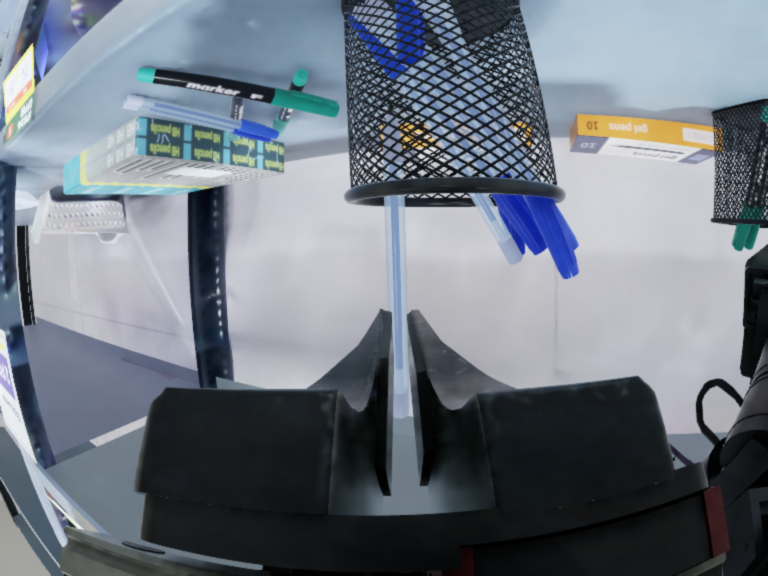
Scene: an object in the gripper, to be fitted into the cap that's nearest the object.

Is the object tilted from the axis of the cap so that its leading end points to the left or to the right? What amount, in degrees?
1° left
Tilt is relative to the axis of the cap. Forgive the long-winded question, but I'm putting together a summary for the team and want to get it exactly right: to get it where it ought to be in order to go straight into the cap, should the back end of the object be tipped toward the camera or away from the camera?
Toward
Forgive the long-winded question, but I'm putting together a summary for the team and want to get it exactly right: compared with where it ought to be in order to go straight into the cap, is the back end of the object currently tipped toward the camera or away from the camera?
Away
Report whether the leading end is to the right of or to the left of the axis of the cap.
left
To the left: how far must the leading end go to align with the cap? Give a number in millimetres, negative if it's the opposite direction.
-8
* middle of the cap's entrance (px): (409, 61)
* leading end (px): (390, 99)
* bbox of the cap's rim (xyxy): [399, 57, 418, 64]
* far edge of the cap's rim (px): (409, 64)
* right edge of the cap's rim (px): (419, 61)
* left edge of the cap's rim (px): (399, 61)
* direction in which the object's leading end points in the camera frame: [-0.04, -0.98, -0.21]
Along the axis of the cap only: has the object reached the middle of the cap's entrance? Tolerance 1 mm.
no
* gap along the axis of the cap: 16 mm
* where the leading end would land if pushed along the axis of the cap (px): (389, 60)
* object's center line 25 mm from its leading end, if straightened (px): (392, 163)
